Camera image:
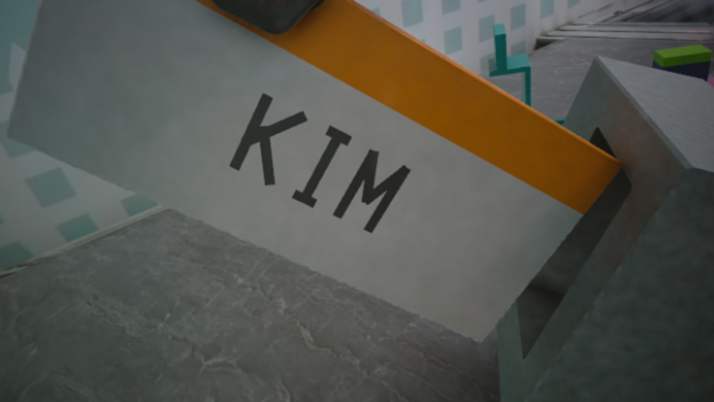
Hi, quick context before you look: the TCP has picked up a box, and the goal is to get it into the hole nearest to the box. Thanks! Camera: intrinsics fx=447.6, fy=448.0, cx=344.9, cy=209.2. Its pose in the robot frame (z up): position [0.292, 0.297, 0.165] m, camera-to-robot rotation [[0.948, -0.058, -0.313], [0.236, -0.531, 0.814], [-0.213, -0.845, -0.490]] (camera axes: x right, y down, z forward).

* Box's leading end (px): (522, 235)
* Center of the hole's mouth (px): (559, 246)
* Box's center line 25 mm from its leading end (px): (447, 196)
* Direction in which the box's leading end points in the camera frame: [0.88, 0.42, 0.23]
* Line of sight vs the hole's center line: 70.3°
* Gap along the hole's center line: 11.6 mm
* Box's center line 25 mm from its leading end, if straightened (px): (433, 210)
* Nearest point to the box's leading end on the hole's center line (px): (518, 235)
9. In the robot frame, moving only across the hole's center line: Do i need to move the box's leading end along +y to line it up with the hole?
Yes
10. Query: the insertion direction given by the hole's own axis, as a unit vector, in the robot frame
[0.93, 0.00, -0.38]
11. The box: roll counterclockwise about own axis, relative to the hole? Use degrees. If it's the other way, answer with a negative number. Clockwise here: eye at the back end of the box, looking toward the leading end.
14.8
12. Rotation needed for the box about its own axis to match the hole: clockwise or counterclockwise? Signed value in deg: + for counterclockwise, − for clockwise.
-14.8
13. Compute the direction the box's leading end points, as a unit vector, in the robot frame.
[0.74, 0.17, -0.65]
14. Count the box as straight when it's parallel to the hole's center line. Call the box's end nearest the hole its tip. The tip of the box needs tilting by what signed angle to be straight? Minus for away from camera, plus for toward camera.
+19.2°
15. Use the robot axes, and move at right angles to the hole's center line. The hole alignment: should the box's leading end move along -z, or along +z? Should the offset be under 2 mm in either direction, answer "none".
-z
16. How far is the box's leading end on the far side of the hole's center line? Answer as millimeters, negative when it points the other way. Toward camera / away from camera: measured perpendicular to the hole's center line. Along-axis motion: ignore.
-4.4
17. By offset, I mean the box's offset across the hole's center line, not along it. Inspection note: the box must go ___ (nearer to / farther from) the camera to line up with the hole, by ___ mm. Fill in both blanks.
Farther from, 4.4 mm
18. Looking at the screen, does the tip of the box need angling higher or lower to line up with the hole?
Higher
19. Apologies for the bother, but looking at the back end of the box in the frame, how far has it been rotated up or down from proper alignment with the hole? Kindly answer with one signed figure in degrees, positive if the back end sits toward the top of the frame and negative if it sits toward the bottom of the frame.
+10.7°
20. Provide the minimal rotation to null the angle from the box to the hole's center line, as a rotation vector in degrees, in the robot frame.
[-4, -19, -9]
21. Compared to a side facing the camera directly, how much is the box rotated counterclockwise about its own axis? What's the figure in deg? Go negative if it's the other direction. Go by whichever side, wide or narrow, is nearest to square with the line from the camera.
-12.0
